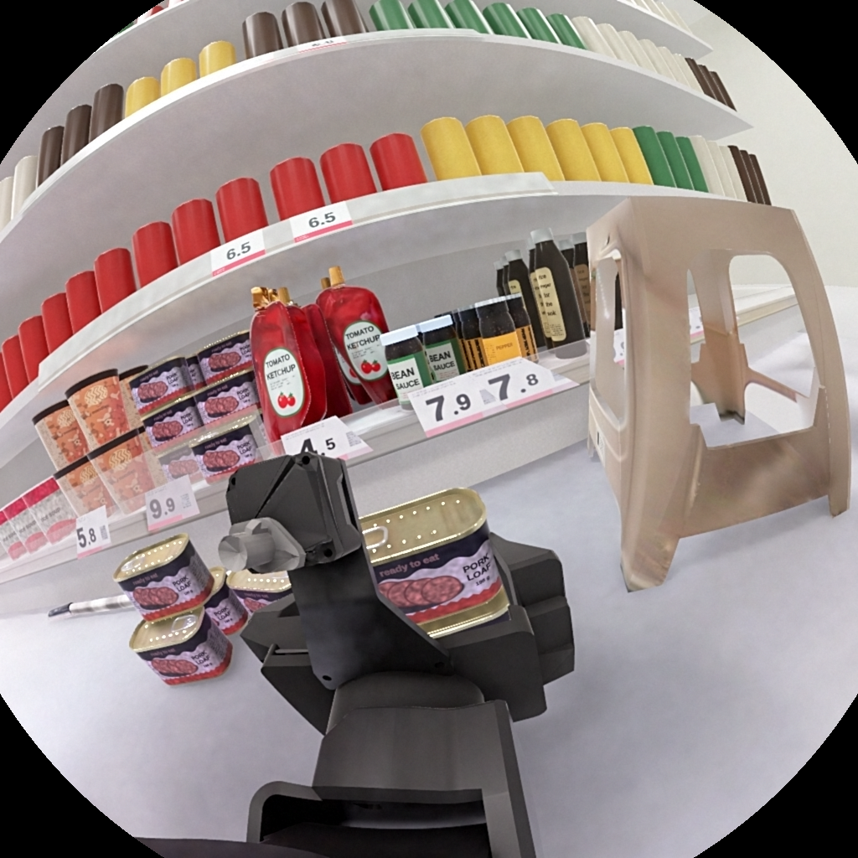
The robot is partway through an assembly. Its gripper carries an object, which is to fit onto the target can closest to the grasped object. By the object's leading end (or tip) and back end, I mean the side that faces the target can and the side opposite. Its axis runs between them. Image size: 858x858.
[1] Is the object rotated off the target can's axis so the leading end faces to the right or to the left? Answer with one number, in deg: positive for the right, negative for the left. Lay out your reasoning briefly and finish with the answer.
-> Leading end at (431, 594)
50 mm back along its center line: (406, 537)
If it were straight, that would be at (408, 538)
The difference has a component of 0.8 px to the left
At about 1.66 px/mm, that's 0.8 / 1.66 = 0.5 mm
Its back end leans asin(0.5 / 50) = 1° that way, so its leading end points to the right
Answer: 1
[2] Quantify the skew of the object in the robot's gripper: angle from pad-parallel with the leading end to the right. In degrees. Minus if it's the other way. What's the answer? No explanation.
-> 1
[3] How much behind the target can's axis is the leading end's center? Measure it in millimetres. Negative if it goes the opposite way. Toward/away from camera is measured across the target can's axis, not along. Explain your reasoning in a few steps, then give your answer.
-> Leading end at (431, 594), target can at (438, 600)
Gap along the axis ≈ 1.9 mm
Pushed straight on, it lands at (432, 596)
Its miss has a component of 6.2 px away from the viewer
Scale that way ≈ 1.01 px/mm
Offset = 6.2 / 1.01 = 6.1 mm
Answer: 6.1
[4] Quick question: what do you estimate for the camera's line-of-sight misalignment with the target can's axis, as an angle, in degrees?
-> 46 degrees
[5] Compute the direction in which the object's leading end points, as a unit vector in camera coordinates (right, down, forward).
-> [0.30, 0.92, 0.26]
